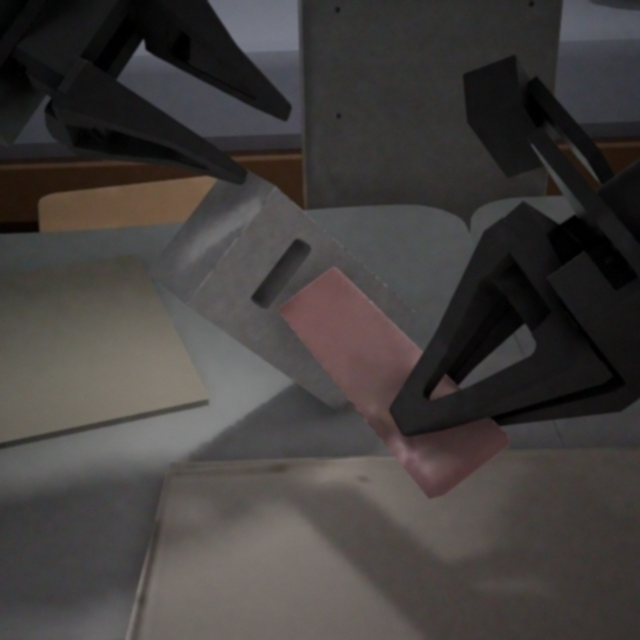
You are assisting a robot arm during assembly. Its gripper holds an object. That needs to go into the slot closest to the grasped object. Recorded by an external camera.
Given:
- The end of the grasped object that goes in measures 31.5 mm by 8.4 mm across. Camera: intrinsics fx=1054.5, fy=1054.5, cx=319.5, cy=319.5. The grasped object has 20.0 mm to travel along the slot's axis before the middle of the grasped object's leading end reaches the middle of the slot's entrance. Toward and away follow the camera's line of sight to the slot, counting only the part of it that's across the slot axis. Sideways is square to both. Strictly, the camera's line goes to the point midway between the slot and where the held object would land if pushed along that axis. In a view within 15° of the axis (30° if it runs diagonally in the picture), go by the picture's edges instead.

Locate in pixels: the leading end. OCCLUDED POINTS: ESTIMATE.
(306, 289)
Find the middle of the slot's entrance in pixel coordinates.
(281, 273)
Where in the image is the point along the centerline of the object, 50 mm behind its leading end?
(371, 360)
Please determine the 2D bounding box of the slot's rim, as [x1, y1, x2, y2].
[251, 238, 310, 308]
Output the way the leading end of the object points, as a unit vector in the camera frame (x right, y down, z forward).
[-0.51, -0.57, 0.65]
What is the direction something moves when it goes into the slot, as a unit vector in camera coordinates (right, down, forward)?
[-0.55, -0.39, 0.74]
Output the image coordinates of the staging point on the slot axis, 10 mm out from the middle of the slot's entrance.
(293, 282)
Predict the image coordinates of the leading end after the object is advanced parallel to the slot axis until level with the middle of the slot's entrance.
(281, 271)
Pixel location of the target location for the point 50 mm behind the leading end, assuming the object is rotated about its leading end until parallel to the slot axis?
(377, 337)
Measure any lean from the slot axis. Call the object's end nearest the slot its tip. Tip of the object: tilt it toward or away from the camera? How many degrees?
Away, 6°
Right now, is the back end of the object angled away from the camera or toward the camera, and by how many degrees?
Away from the camera, 6 degrees
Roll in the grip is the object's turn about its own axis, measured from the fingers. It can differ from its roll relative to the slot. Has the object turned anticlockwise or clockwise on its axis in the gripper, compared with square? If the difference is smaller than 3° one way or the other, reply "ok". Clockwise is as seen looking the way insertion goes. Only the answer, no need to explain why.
Clockwise
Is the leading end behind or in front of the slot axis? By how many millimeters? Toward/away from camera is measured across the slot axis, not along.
In front, 0.7 mm
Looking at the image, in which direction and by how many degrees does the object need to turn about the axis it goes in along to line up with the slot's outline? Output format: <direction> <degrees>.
counterclockwise 13
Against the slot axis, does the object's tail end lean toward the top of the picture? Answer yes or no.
No
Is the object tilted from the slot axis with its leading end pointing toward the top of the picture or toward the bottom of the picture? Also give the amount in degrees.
Up, 10°
